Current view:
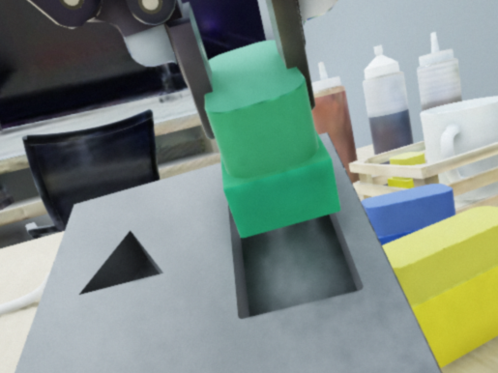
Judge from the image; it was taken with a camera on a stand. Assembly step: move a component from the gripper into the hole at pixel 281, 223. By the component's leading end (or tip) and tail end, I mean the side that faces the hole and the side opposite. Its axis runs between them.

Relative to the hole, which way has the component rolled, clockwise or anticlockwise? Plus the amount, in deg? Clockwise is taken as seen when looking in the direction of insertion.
2 degrees anticlockwise
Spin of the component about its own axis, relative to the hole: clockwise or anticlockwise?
anticlockwise
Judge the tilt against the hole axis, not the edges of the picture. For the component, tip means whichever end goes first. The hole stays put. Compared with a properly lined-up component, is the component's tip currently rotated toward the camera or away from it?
The tip is rotated 6° toward the camera.
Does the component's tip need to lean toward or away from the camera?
It needs to lean away from the camera.
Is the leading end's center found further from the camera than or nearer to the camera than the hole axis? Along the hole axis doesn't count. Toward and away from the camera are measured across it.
further
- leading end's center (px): (275,174)
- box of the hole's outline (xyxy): [225, 154, 364, 319]
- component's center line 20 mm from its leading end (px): (261,124)
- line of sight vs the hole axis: 47 degrees
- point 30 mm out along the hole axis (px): (259,150)
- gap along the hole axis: 6 mm
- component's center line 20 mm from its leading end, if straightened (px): (262,127)
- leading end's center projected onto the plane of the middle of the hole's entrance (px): (278,185)
